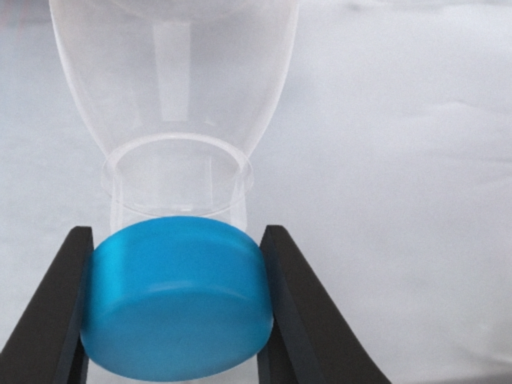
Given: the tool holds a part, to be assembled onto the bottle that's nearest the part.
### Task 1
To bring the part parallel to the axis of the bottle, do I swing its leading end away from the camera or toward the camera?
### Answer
Toward
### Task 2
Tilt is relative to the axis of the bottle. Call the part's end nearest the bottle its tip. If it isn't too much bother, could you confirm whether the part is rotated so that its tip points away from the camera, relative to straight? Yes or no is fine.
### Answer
Yes
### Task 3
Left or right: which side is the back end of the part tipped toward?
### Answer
Right
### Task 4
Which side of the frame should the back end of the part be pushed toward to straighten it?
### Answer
Left
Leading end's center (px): [177, 273]
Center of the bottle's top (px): [179, 237]
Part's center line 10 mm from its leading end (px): [179, 320]
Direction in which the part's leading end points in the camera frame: [-0.14, -0.71, 0.69]
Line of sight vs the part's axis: 54°
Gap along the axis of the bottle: 8 mm
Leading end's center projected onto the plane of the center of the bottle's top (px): [177, 237]
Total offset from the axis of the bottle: 0 mm
